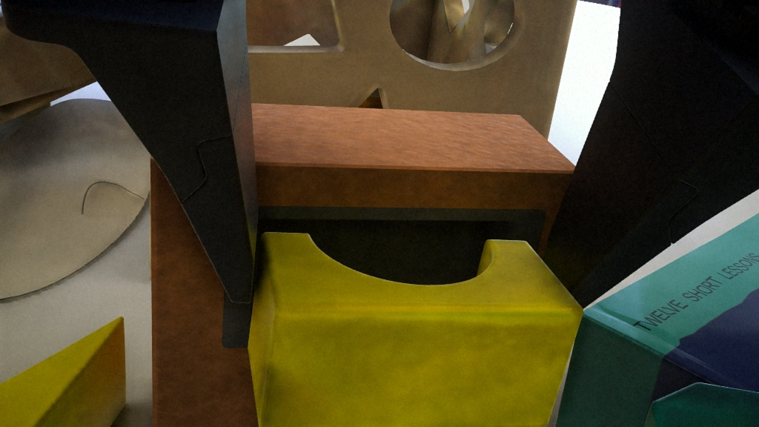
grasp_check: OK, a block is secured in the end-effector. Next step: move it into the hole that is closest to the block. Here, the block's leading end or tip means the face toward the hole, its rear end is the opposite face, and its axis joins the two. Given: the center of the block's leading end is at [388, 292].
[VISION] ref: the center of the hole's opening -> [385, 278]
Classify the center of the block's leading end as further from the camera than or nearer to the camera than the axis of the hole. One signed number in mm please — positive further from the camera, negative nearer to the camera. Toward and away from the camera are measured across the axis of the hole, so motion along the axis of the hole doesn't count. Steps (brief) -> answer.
Leading end at [388, 292], hole at [385, 278]
Gap along the axis ≈ 10.0 mm
Pushed straight in, it lands at [379, 270]
Its miss has a component of 9.7 px nearer to the camera
Scale that way ≈ 3.59 px/mm
Offset = 9.7 / 3.59 = 2.7 mm
Answer: -2.7

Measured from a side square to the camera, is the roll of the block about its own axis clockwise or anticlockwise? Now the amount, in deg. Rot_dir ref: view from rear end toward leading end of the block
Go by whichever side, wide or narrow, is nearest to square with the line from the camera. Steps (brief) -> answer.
Across its leading end, its midline runs from [253, 289] to [512, 294]
Square to the camera, that would run from [265, 349] to [510, 235]
So it's rolled about 30° clockwise
Answer: 30° clockwise

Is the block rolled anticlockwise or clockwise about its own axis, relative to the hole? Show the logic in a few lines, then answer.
Across its leading end, its midline runs from [253, 289] to [512, 294]
Matched to the hole, that would run from [252, 295] to [513, 289]
So it's rolled about 3° clockwise
Answer: Clockwise

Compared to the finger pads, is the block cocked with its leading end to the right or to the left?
Left

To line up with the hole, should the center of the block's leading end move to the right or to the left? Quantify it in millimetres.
0.4 mm right

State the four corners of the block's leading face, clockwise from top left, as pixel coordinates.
[259, 228], [526, 238], [499, 347], [247, 347]

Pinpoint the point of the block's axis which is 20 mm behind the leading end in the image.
[412, 343]

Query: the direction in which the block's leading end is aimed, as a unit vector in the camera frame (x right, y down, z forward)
[-0.23, -0.43, 0.88]

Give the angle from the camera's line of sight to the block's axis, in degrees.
34

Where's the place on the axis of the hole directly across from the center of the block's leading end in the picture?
[394, 300]
